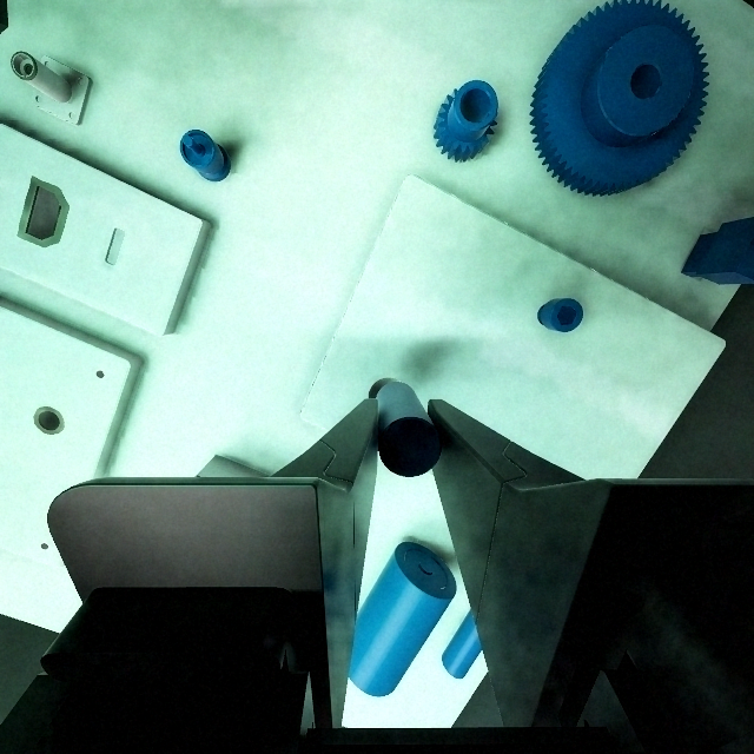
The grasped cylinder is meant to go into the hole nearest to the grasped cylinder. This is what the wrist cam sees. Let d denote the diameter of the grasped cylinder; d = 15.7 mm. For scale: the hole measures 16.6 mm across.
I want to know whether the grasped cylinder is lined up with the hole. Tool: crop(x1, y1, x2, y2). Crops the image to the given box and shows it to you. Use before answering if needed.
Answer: crop(320, 330, 500, 510)
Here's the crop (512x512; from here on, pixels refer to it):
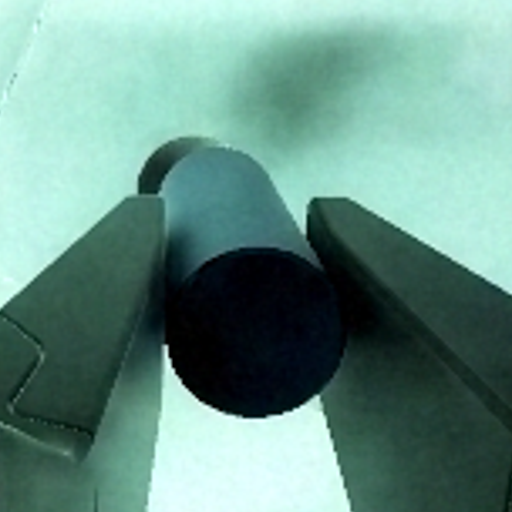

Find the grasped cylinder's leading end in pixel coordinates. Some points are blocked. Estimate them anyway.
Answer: (216, 204)

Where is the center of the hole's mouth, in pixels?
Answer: (194, 191)

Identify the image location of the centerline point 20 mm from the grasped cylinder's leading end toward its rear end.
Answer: (229, 244)

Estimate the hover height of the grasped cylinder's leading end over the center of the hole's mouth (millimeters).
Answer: 14.6

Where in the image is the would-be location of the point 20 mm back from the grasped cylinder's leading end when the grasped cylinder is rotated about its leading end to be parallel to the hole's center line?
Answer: (230, 253)

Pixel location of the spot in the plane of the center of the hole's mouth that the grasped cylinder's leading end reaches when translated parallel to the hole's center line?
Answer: (209, 176)

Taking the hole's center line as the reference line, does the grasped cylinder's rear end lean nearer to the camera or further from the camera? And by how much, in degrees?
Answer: 3° nearer

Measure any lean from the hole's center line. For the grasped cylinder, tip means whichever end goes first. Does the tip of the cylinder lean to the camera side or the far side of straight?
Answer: It leans to the far side, by 3°.

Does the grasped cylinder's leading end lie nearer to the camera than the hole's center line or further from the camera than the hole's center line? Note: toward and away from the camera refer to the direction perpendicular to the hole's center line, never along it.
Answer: Nearer

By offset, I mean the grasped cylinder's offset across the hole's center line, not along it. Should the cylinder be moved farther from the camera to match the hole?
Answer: Yes

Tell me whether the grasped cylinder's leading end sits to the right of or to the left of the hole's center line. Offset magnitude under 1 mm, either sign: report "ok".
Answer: Right

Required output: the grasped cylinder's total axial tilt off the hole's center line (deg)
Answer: 3
